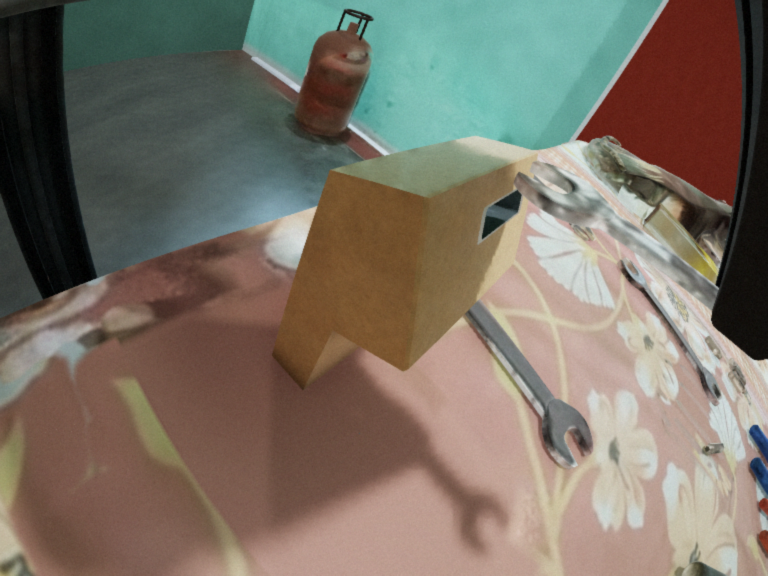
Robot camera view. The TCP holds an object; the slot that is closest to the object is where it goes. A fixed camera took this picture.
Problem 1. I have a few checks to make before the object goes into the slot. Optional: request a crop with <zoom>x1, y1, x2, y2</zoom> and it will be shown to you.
<zoom>328, 0, 768, 440</zoom>
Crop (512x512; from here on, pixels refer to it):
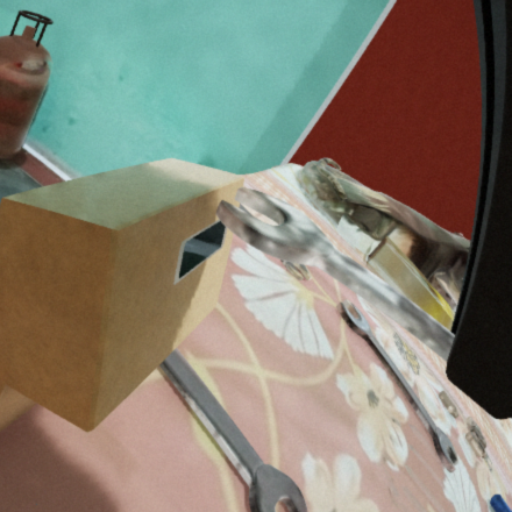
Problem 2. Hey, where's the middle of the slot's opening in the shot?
(205, 244)
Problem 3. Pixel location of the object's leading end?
(228, 198)
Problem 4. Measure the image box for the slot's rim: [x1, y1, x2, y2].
[178, 216, 227, 279]
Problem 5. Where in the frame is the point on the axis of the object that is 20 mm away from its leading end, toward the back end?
(323, 254)
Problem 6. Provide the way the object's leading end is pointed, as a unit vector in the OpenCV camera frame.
[-0.72, -0.56, 0.41]
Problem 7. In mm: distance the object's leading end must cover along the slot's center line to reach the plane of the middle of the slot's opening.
4 mm
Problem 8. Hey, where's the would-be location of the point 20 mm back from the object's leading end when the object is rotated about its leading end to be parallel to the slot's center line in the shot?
(332, 233)
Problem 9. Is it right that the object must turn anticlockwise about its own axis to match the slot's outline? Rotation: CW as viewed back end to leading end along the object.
no
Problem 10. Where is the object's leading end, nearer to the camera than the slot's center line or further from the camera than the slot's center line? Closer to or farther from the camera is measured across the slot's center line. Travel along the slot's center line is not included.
nearer
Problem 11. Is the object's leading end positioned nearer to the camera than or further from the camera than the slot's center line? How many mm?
6 mm nearer
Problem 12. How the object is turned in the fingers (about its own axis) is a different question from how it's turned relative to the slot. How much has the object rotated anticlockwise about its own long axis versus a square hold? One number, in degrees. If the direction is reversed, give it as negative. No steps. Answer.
-6
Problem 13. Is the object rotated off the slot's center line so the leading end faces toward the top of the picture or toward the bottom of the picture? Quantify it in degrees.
12° up
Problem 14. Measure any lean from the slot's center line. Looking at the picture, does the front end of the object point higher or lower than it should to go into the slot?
higher
